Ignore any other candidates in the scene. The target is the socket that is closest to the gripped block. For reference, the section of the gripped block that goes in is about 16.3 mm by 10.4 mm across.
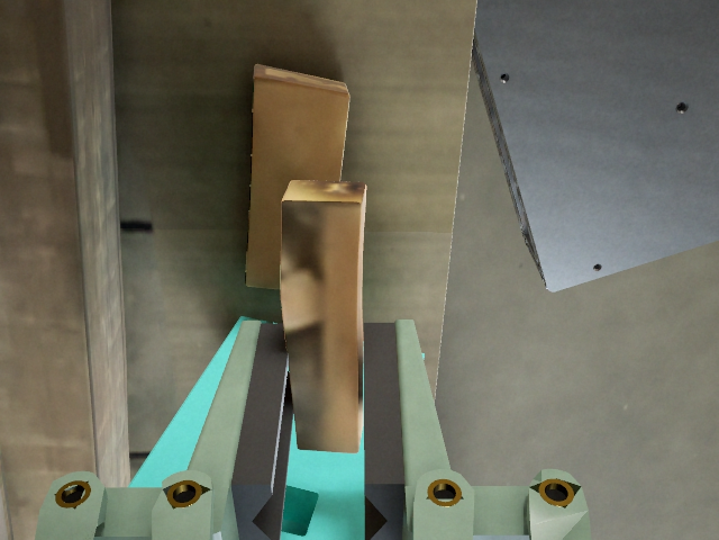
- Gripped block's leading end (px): [330, 438]
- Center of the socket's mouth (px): [274, 504]
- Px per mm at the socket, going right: 3.7
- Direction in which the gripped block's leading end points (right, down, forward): [0.01, 0.84, 0.54]
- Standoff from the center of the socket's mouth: 25.0 mm
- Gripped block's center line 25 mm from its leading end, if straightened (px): [338, 361]
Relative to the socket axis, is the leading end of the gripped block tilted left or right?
Right
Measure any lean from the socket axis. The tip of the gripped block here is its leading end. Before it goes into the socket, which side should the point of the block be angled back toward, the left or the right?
It should be angled back toward the left.
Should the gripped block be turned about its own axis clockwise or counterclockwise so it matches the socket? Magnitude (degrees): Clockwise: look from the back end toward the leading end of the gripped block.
4° clockwise
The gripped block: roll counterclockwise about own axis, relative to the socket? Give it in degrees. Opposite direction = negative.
4
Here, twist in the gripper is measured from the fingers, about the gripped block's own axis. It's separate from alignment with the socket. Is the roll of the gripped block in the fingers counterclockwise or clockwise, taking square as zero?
Clockwise
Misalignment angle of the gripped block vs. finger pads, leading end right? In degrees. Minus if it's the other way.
0
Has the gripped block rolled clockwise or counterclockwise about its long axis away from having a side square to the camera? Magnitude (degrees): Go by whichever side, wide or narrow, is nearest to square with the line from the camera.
12° clockwise
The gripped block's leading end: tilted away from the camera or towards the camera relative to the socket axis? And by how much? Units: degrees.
3° away
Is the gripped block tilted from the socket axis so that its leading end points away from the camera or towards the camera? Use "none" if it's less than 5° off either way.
none
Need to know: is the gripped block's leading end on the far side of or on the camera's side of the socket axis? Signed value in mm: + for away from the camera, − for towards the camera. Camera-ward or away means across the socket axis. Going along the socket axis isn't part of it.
0.3
